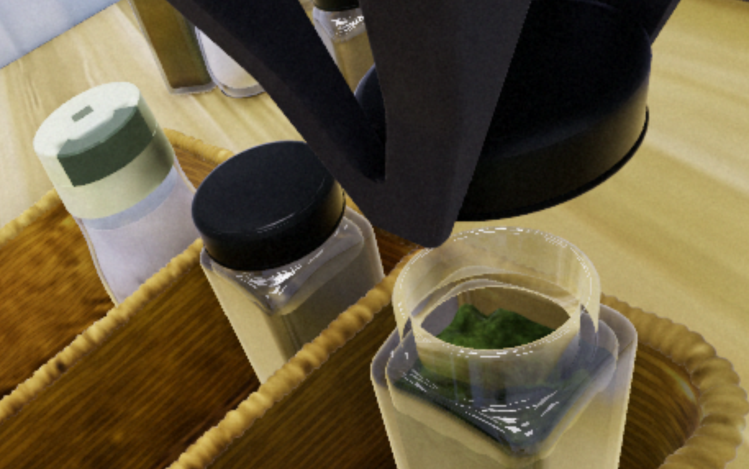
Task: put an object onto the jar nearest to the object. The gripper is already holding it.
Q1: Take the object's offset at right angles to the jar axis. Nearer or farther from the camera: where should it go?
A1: nearer
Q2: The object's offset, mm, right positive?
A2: 2.3 mm
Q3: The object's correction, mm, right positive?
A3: -2.3 mm
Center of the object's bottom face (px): (490, 136)
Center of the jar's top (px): (488, 285)
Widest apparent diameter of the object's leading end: 292 px
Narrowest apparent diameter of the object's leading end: 152 px
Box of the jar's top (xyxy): [391, 222, 599, 359]
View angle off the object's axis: 54 degrees
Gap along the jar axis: 32.5 mm
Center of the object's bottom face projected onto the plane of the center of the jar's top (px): (499, 267)
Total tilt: 0 degrees
